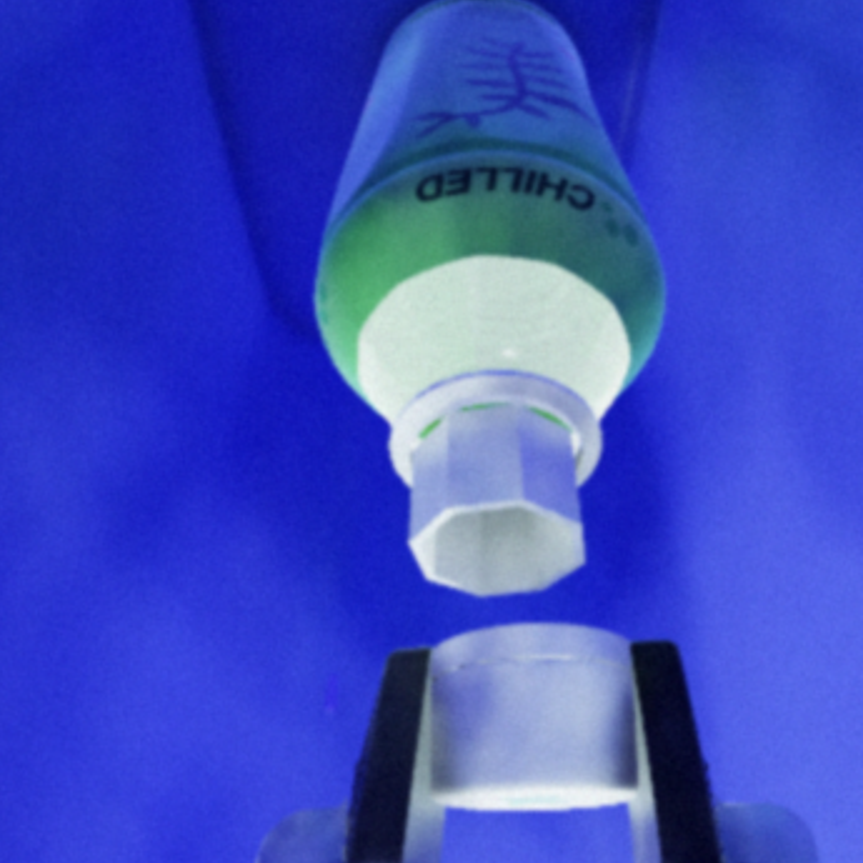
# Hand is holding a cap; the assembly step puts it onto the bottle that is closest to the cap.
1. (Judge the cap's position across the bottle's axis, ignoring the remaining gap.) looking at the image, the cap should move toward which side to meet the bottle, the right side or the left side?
the left side
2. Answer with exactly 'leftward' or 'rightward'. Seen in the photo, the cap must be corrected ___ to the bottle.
leftward
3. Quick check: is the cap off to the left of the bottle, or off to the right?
It's off to the right.
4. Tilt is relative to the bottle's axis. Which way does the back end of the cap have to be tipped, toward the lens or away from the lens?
Toward the lens
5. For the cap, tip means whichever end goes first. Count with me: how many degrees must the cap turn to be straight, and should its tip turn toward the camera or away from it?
6 degrees, away from the camera.
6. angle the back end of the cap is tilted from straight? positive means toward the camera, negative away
-6°
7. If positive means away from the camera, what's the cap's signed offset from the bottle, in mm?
+10.8 mm
